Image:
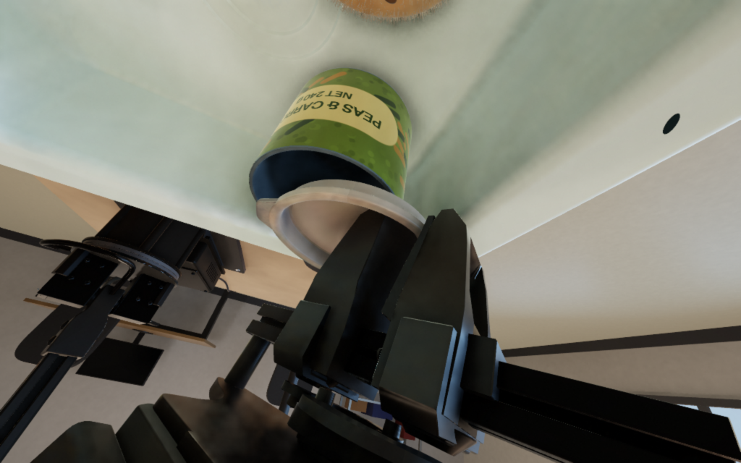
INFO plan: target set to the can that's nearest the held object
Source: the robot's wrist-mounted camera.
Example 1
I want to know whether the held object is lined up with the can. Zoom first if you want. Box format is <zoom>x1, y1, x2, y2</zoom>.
<zoom>190, 10, 530, 350</zoom>
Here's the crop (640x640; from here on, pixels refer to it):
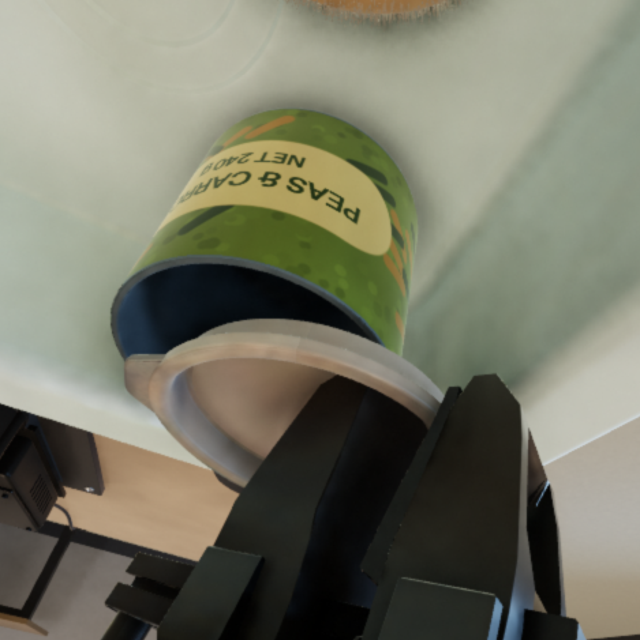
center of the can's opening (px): (254, 376)
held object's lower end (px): (318, 416)
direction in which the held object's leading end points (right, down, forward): [0.23, -0.82, 0.53]
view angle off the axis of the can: 55 degrees
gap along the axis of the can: 7.0 mm
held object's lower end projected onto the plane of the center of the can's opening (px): (324, 390)
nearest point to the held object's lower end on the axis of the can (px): (245, 401)
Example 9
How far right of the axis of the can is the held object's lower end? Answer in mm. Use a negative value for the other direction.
15.6
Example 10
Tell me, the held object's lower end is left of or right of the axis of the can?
right
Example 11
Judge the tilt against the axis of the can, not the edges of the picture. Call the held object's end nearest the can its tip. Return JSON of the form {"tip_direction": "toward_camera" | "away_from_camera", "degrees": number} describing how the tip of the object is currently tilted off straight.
{"tip_direction": "toward_camera", "degrees": 2}
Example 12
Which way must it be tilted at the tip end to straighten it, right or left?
left
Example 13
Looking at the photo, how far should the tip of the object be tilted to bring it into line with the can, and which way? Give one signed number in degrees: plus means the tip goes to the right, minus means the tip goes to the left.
-3°
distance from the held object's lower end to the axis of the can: 15.8 mm
